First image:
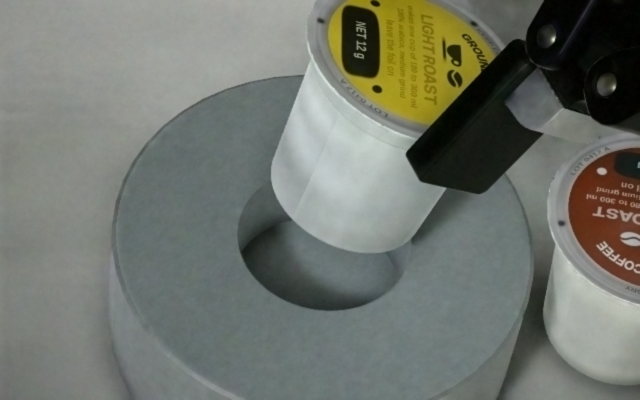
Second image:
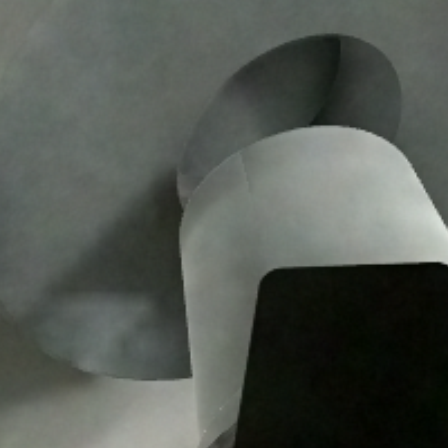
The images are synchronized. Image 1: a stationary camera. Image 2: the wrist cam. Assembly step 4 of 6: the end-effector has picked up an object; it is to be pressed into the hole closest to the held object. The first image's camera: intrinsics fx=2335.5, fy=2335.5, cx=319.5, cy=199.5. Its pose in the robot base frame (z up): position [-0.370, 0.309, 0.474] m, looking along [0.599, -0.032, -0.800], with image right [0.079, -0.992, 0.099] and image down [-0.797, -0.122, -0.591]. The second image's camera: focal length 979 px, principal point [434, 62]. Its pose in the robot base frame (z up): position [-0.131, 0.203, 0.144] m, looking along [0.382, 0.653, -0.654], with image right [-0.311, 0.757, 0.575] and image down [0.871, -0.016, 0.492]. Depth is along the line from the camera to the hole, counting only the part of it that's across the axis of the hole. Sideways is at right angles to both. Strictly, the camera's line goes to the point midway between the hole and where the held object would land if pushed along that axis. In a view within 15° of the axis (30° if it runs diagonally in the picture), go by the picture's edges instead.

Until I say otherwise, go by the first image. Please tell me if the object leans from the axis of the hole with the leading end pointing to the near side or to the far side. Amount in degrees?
10 deg to the near side
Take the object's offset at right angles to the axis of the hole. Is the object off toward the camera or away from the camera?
away from the camera
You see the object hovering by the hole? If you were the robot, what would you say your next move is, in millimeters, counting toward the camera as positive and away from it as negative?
+5.9 mm
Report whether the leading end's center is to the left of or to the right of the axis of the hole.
right
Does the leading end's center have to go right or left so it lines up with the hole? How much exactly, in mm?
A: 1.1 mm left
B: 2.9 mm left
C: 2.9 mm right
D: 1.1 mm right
B
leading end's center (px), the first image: [345, 194]
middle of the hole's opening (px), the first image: [324, 237]
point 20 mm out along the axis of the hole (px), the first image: [333, 186]
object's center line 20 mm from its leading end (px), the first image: [375, 135]
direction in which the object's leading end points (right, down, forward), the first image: [-0.34, 0.66, 0.67]
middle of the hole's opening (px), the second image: [297, 145]
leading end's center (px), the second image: [300, 212]
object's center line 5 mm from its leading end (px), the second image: [308, 236]
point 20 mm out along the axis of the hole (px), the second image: [362, 218]
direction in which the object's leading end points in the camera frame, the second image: [-0.33, -0.61, 0.72]
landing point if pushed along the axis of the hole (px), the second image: [270, 176]
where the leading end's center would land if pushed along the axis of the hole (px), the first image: [340, 219]
